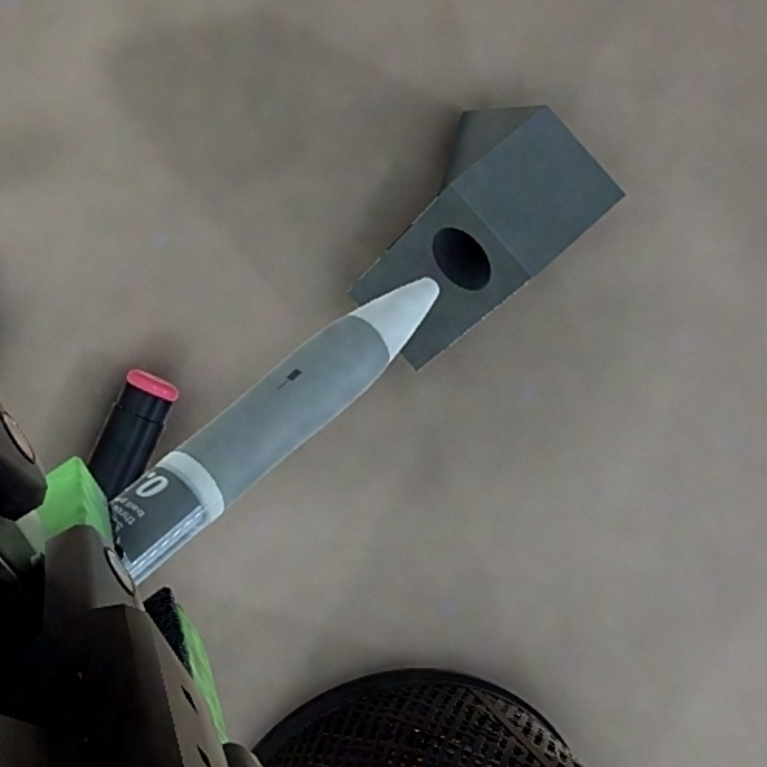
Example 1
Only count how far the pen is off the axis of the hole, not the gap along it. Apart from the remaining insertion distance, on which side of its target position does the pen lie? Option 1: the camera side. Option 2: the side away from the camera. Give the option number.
1

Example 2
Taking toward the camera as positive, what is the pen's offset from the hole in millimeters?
3.0 mm

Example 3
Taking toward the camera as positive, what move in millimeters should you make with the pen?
-3.0 mm
